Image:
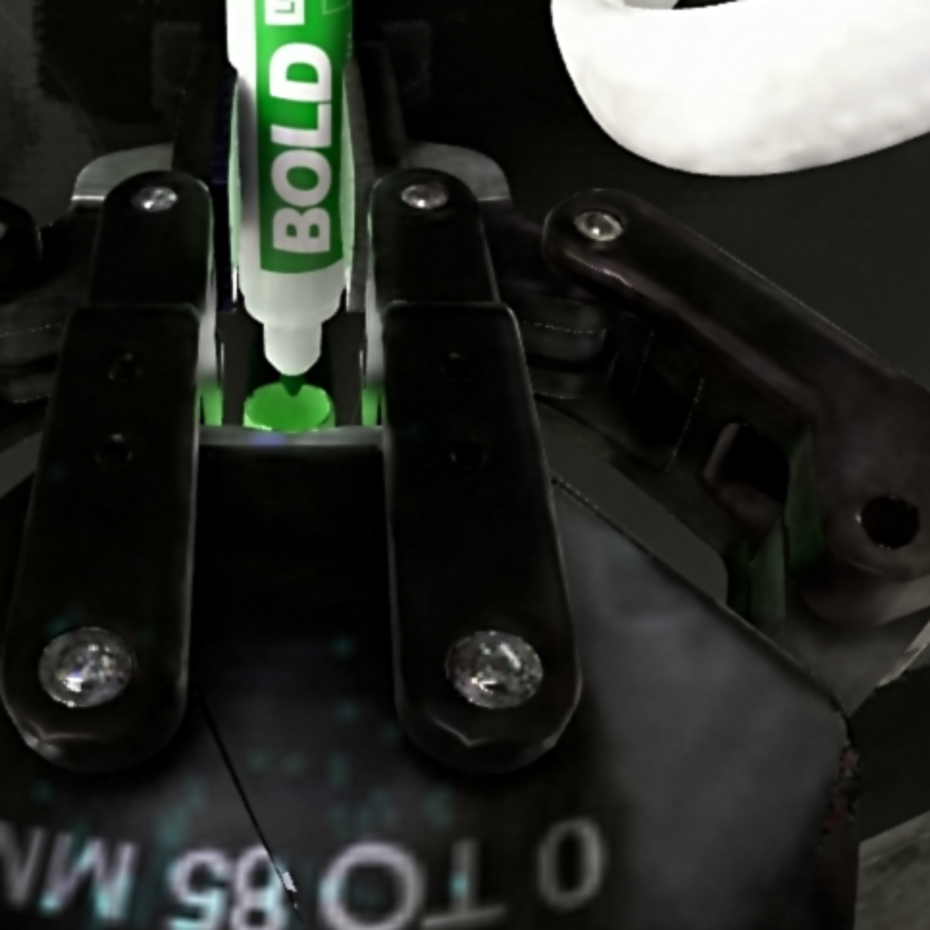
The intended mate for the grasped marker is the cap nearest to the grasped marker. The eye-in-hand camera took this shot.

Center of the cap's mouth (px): [289, 406]
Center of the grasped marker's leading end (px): [292, 393]
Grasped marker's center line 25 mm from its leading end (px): [291, 271]
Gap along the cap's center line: 1 mm
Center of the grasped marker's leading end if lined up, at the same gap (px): [289, 402]
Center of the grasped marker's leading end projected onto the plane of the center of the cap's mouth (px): [292, 397]
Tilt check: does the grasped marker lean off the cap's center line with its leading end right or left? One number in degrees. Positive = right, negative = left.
0
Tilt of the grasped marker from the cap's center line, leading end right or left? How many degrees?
0°
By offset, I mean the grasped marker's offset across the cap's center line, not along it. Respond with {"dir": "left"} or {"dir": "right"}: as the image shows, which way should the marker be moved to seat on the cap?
{"dir": "left"}
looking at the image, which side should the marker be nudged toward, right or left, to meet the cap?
left
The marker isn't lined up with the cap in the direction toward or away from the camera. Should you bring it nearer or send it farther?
Nearer
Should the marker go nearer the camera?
Yes
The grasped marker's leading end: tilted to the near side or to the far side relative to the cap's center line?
Far side
